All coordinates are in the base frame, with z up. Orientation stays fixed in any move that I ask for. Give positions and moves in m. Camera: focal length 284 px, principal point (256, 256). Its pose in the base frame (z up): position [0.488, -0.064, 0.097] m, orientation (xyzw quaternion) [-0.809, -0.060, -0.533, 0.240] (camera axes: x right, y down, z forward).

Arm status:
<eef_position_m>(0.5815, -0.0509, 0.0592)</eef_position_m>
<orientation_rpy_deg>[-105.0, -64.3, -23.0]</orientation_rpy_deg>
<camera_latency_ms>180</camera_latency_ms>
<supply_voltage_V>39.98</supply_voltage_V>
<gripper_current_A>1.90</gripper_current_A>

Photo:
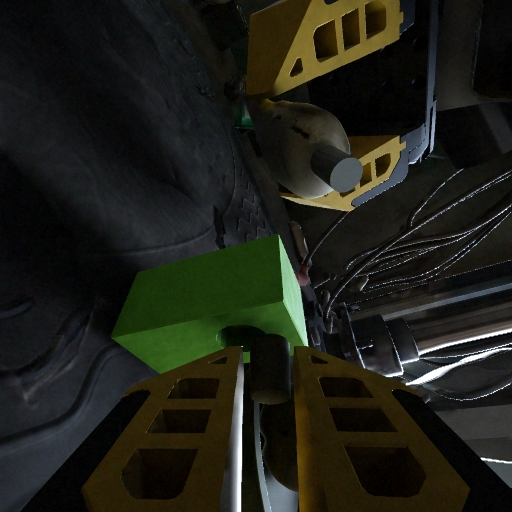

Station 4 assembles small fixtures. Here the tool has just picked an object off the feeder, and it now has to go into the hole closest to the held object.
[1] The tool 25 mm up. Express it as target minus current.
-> (0.0000, 0.0000, 0.0250)
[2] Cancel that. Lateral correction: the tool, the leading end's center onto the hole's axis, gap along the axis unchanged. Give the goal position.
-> (0.5793, -0.0500, 0.0493)
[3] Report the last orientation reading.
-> [-105.0, -64.3, -23.0]
